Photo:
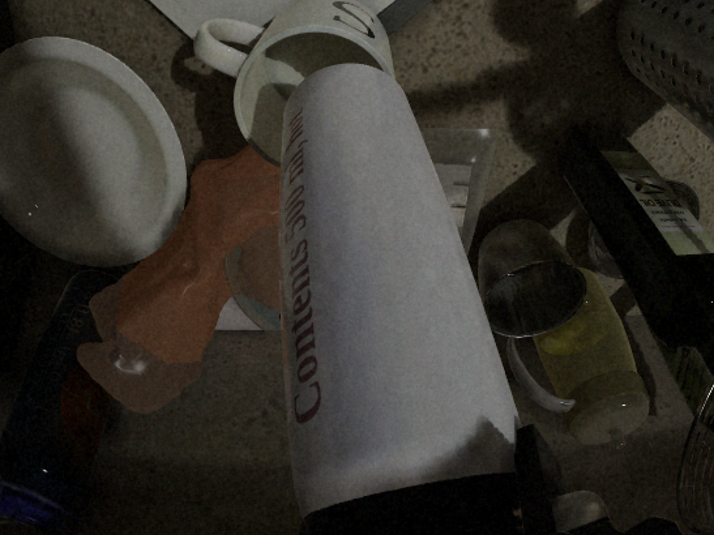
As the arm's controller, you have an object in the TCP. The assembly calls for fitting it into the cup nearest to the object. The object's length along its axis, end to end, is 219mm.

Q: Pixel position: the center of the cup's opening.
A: [314, 106]
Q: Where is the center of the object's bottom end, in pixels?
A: [346, 119]
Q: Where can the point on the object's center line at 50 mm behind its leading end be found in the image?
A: [356, 177]
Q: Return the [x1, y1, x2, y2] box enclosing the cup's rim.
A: [240, 32, 391, 171]
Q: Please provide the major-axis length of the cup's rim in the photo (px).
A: 151 px
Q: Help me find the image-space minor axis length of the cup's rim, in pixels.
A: 137 px
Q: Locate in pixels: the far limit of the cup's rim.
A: [308, 170]
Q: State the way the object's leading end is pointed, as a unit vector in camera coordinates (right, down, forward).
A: [-0.19, -0.76, 0.62]
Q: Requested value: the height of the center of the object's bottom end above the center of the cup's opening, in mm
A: 8 mm
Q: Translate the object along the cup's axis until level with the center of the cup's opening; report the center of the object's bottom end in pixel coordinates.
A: [347, 113]
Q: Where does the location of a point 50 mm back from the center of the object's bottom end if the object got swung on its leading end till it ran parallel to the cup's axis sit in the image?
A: [344, 164]
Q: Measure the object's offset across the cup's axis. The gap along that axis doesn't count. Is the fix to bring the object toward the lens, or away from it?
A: Toward the lens, 2 mm.
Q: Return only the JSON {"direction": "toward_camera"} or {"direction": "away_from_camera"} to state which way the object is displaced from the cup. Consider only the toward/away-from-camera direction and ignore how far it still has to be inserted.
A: {"direction": "away_from_camera"}
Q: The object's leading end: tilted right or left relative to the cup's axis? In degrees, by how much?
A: Left, 7.3°
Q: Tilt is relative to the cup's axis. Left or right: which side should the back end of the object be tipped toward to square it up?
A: Left
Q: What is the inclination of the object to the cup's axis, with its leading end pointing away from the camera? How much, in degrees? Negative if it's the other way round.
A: -7.6
